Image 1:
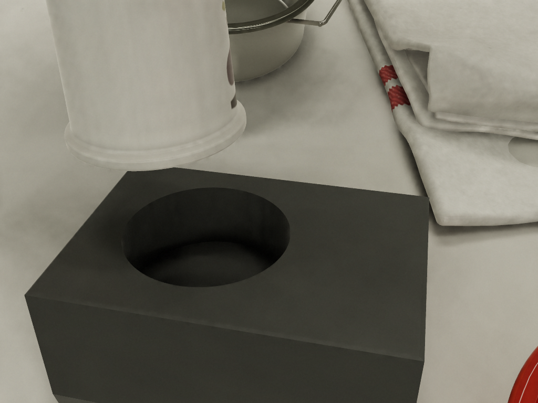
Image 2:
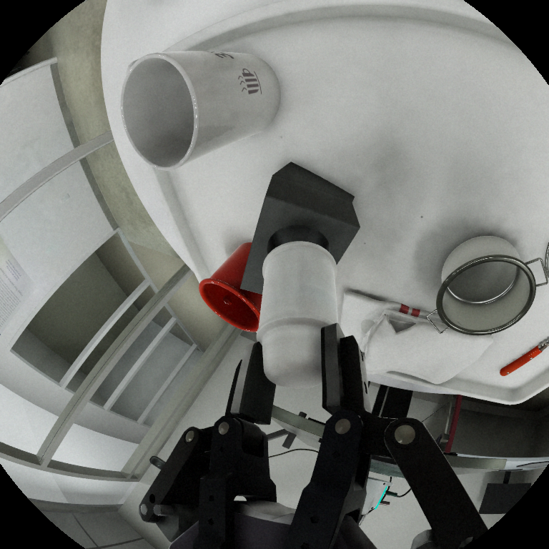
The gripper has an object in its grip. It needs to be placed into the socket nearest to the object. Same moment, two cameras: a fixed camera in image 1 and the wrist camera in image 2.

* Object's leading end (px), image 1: (157, 128)
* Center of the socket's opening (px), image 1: (206, 231)
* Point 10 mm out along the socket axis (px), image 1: (204, 202)
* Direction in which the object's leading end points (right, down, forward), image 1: [0.05, 0.85, 0.53]
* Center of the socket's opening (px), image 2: (298, 251)
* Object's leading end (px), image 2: (299, 271)
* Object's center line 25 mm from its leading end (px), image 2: (299, 302)
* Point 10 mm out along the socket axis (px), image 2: (297, 260)
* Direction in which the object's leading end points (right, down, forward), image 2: [0.09, -0.68, 0.73]
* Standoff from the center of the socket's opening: 32.2 mm
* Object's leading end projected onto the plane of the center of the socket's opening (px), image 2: (301, 240)
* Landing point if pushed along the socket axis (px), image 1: (169, 230)
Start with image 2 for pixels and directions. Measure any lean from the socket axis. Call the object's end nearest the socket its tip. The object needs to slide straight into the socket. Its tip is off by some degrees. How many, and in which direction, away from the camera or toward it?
3 degrees, away from the camera.
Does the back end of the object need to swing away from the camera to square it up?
Yes
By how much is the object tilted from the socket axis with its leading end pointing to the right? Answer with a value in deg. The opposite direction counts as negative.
-2
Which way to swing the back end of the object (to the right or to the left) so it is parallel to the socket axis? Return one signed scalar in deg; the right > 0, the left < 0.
-2
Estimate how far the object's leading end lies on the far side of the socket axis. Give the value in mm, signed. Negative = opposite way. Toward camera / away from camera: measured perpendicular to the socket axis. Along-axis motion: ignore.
-10.8
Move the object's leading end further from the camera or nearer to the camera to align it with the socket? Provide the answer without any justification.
Further
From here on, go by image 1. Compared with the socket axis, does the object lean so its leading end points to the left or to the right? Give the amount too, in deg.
Right, 3 deg
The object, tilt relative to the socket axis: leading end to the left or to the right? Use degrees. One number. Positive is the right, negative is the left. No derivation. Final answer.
3
